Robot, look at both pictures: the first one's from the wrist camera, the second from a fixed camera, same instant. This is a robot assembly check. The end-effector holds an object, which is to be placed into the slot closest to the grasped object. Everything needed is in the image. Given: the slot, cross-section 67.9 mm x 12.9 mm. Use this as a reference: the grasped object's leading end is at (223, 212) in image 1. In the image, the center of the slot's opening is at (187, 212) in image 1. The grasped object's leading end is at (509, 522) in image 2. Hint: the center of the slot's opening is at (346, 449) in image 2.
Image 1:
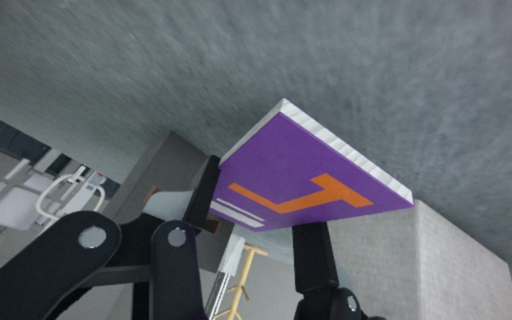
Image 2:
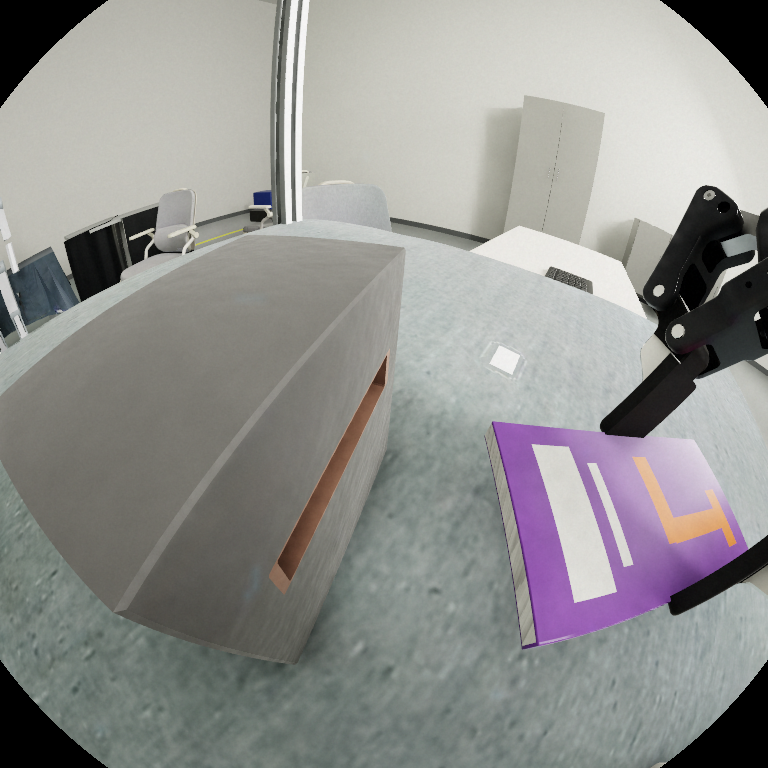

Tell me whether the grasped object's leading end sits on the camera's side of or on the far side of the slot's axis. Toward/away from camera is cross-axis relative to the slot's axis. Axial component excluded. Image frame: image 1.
far side
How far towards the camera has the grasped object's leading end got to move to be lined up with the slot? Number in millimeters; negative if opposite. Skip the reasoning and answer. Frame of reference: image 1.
+7.1
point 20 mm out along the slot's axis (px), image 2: (425, 471)
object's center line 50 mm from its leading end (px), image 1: (257, 198)
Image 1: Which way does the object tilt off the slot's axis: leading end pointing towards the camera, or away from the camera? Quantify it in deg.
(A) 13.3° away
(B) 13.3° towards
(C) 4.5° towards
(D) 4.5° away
A
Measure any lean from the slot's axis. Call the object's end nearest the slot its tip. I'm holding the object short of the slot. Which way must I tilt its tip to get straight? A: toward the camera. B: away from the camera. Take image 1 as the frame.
A
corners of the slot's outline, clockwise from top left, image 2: (387, 354), (384, 386), (290, 581), (276, 562)
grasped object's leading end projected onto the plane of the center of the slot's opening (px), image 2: (338, 478)
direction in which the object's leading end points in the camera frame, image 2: [-0.99, -0.13, -0.08]
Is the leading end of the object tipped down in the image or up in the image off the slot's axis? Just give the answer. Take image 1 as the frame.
down
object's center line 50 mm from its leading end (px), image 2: (640, 512)
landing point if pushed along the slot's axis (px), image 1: (195, 210)
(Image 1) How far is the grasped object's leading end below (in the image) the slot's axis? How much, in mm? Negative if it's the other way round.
-2.8
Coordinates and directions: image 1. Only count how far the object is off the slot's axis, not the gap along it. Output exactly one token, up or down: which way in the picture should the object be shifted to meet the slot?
down
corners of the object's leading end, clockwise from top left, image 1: (186, 190), (258, 224), (256, 232), (182, 199)
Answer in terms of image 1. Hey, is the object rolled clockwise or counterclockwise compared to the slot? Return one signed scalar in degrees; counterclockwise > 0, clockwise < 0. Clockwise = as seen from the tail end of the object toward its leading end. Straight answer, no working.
+0.2
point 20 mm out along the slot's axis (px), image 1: (198, 214)
